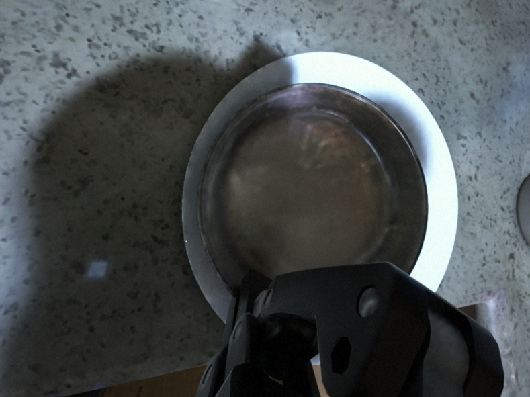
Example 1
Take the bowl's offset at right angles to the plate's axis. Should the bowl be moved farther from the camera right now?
Yes
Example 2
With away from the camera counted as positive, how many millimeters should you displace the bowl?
32 mm
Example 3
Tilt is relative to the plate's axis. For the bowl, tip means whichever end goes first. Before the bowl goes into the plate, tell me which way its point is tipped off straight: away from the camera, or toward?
Away
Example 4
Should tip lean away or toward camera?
toward
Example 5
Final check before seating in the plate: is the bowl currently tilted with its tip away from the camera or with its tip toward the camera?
It is tilted with its tip 7° away from the camera.
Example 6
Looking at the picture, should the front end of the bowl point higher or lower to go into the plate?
higher
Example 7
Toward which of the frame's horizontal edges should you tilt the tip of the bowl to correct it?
Toward the top edge
